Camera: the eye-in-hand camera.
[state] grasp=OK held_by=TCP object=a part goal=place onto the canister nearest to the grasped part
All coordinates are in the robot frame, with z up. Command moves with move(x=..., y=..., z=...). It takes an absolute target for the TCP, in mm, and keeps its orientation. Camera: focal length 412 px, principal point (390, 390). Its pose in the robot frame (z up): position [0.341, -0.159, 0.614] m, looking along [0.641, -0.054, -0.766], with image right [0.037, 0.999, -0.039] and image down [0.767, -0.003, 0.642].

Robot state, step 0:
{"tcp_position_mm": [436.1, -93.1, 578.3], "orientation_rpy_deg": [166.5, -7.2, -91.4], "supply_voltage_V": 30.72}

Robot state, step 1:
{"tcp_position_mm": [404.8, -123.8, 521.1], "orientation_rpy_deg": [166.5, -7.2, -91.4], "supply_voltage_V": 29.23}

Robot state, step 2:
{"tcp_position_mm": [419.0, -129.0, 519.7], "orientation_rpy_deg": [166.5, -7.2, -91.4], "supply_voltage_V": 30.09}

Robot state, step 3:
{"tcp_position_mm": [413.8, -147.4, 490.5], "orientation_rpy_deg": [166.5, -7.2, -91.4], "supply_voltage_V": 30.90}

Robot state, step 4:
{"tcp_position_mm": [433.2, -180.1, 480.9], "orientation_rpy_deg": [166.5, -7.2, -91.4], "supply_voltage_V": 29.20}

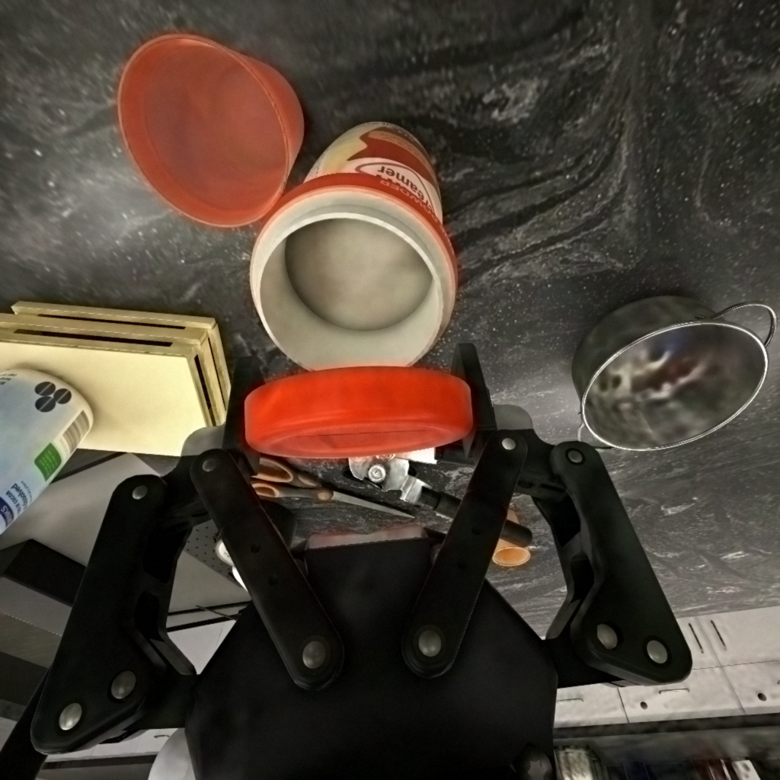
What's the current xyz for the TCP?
[433.2, -180.1, 480.9]

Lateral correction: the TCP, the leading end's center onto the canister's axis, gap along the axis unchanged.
move(x=409.9, y=-184.0, z=480.9)
